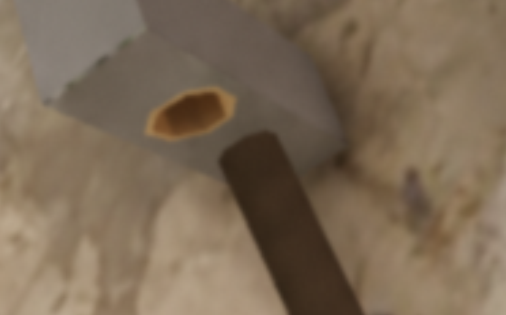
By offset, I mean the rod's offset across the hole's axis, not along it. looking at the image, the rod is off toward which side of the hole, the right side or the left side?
the right side

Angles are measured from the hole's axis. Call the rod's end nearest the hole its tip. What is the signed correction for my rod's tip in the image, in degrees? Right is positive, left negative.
5°

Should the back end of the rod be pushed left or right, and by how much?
Left, 5°

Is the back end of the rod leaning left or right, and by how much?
Right, 5°

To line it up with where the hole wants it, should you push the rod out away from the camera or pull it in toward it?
Push out

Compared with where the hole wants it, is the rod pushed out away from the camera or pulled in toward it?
Pulled in

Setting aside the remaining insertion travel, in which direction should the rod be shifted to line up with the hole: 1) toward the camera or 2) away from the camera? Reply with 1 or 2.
2

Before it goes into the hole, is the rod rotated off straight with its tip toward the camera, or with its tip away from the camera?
It's rotated with its tip toward the camera.
